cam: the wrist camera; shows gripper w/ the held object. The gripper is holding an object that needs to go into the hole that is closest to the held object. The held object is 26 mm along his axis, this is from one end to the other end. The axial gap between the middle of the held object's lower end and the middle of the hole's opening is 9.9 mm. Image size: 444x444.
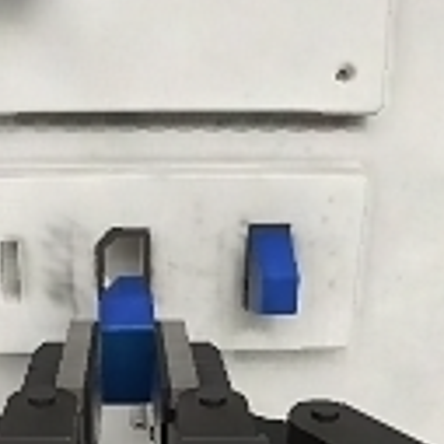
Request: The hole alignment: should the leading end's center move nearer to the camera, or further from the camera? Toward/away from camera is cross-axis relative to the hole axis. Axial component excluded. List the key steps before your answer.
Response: Leading end at (124, 307), hole at (123, 270)
Gap along the axis ≈ 9.9 mm
Pushed straight in, it lands at (123, 290)
Its miss has a component of 19.5 px further from the camera
Scale that way ≈ 3.59 px/mm
Offset = 19.5 / 3.59 = 5.4 mm
Final answer: nearer
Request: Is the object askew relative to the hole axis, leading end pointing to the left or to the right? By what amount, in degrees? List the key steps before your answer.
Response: Leading end at (124, 307)
20 mm back along its center line: (126, 353)
If it were straight, that would be at (125, 346)
The difference has a component of 0.8 px to the right
At about 4.5 px/mm, that's 0.8 / 4.5 = 0.2 mm
Its back end leans asin(0.2 / 20) = 1° that way, so its leading end points to the left
Final answer: left, 1°
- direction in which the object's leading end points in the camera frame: [-0.01, -0.44, 0.90]
